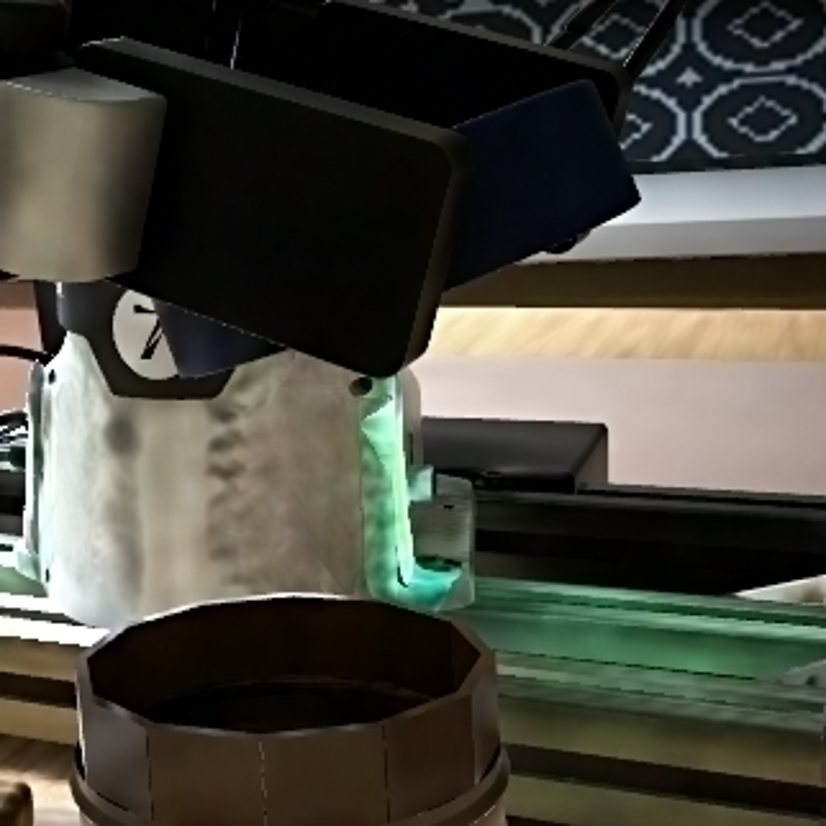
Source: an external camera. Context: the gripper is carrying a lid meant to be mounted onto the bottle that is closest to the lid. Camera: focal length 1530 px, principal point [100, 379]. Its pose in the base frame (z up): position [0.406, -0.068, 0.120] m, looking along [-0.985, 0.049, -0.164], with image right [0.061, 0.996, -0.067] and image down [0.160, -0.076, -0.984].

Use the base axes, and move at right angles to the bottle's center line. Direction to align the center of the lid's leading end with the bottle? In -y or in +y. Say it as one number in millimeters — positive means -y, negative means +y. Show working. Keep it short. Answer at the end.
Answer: Move right ≈ -14.7 mm, along [0.20, 0.98, 0.00]
Move away from the camera ≈ -7.8 mm, along [-0.98, 0.20, 0.00]
y: -14.7 × 0.98 + -7.8 × 0.2 = -16.0 mm
Final answer: 16.0
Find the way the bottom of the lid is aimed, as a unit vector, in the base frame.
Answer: [0.13, 0.30, -0.94]
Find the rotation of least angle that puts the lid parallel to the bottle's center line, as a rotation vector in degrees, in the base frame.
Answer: [-18, 8, 0]
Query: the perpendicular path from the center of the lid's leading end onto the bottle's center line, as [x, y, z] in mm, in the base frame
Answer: [4.7, -16.0, 0.0]
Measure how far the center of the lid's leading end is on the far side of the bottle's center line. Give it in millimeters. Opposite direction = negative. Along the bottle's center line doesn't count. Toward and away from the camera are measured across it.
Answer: 7.8
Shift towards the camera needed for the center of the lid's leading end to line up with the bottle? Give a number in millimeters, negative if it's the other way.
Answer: 7.8
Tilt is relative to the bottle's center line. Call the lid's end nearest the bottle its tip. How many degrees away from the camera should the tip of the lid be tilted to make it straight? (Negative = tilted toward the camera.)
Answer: 4°
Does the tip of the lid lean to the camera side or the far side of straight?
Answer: It leans to the camera side, by 4°.
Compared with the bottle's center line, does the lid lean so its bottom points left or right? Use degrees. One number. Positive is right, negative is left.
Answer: 19
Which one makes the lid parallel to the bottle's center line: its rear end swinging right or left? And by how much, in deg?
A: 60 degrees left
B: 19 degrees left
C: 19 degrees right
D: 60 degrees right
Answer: C
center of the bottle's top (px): [279, 654]
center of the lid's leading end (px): [403, 290]
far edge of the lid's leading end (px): [398, 279]
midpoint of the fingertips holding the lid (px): [554, 218]
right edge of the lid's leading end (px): [637, 199]
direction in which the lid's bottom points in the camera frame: [0.37, 0.93, 0.04]
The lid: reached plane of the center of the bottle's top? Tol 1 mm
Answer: no
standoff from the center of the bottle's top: 37.3 mm
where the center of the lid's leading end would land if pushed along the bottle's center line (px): [415, 627]
